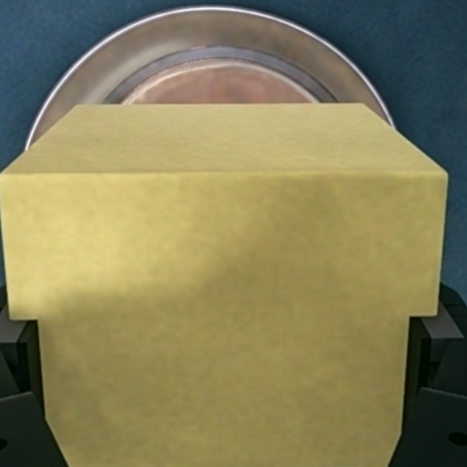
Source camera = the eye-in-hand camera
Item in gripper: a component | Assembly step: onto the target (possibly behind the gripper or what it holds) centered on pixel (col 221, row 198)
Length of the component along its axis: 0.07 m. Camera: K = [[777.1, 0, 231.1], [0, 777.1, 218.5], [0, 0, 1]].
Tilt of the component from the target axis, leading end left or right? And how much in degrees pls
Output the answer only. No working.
0.7 degrees left
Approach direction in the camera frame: [-0.01, -0.05, 1.00]
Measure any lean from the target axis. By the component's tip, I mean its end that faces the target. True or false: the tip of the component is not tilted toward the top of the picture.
False
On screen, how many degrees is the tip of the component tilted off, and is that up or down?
14.0°, up
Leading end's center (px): (221, 242)
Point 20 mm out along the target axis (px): (220, 200)
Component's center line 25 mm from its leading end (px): (222, 279)
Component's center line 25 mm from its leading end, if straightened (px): (220, 252)
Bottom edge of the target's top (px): (221, 349)
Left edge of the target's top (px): (67, 198)
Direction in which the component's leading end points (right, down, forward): [-0.02, -0.29, 0.96]
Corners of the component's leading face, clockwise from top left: (74, 104), (364, 102), (352, 366), (90, 369)
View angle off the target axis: 1.5 degrees
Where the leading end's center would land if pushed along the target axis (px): (221, 237)
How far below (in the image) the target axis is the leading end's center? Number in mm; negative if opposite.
+11
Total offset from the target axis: 11 mm
